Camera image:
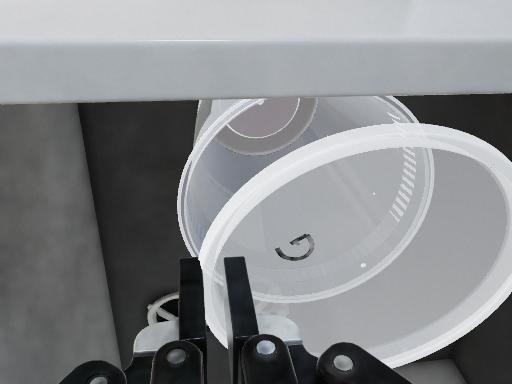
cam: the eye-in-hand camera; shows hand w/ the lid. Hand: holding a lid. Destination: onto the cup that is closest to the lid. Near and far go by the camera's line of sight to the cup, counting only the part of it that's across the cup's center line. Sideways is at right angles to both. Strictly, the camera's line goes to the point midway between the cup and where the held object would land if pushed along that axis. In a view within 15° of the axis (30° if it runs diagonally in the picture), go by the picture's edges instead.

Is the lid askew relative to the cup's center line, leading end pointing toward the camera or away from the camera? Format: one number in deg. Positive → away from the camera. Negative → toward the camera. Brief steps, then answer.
Leading end at (362,263)
10 mm back along its center line: (372,284)
If it were straight, that would be at (373,282)
The difference has a component of 1.7 px away from the camera
At about 2.09 px/mm, that's 1.7 / 2.09 = 0.8 mm
Its back end leans asin(0.8 / 10) = 5° that way, so its leading end points toward the camera
=> -5
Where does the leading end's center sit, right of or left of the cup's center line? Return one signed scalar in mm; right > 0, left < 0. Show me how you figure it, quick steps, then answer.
Leading end at (362,263), cup at (309,206)
Gap along the axis ≈ 46.5 mm
Pushed straight on, it lands at (326,197)
Its miss has a component of 19.4 px right
Scale that way ≈ 2.28 px/mm
Offset = 19.4 / 2.28 = 8.5 mm
=> 8.5
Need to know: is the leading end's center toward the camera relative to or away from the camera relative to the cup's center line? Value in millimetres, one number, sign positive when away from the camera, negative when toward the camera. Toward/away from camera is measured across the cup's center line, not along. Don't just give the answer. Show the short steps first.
Leading end at (362,263), cup at (309,206)
Gap along the axis ≈ 46.5 mm
Pushed straight on, it lands at (326,197)
Its miss has a component of 0.7 px toward the camera
Scale that way ≈ 1.85 px/mm
Offset = 0.7 / 1.85 = 0.4 mm
=> -0.4
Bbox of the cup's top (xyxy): [176, 77, 434, 304]
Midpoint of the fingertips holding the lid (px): (213,278)
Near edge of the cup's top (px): (251,95)
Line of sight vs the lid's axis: 49°
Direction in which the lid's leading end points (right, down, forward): [-0.13, -0.59, 0.80]
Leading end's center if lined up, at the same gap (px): (341,274)
